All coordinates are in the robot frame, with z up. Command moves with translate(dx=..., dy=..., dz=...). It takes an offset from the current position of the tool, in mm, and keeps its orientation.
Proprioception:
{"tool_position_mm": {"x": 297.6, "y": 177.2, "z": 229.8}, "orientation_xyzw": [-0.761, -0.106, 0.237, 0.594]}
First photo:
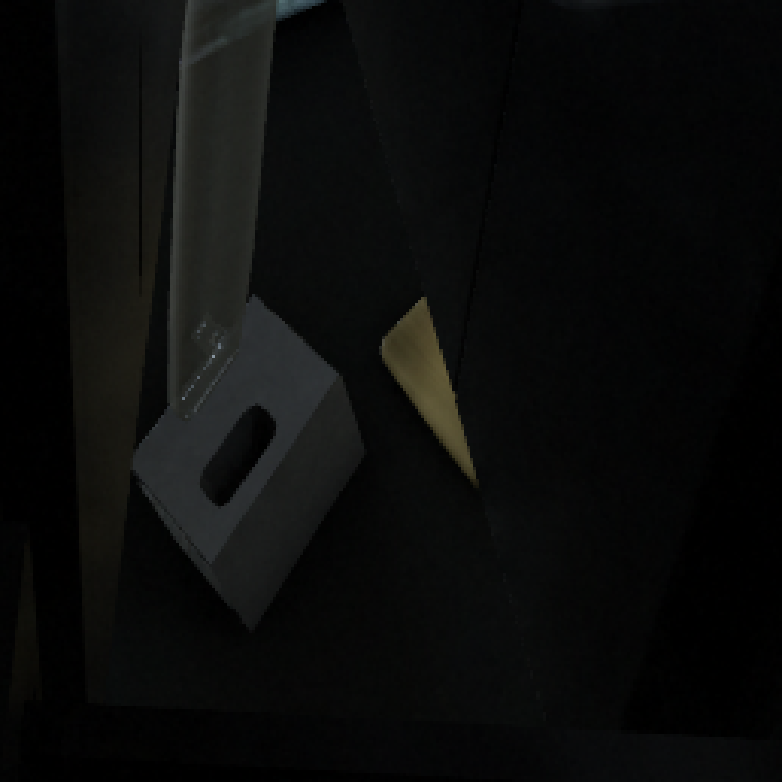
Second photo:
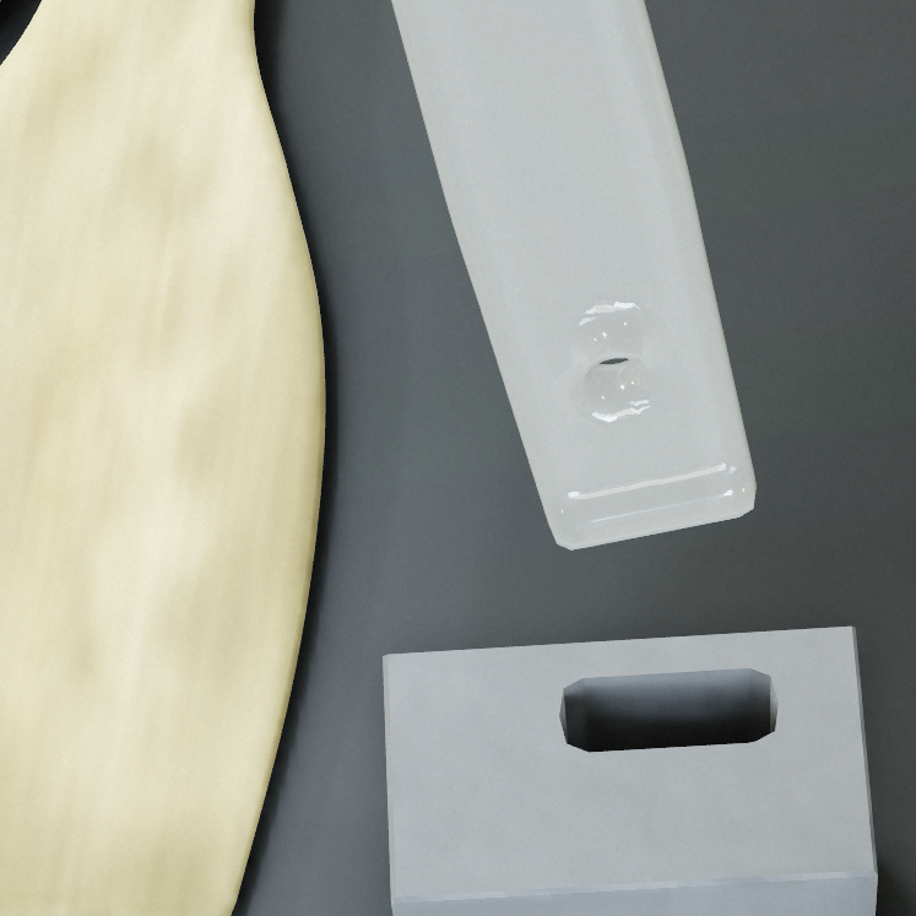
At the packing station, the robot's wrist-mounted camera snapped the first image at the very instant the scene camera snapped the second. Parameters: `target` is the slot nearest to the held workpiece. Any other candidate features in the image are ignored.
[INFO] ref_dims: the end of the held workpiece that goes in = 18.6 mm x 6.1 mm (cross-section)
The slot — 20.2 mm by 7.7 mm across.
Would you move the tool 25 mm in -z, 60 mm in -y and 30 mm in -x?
translate(dx=-30.0, dy=-60.0, dz=-25.0)

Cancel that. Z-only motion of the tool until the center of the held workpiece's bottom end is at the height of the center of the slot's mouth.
translate(dx=0.0, dy=0.0, dz=-36.4)
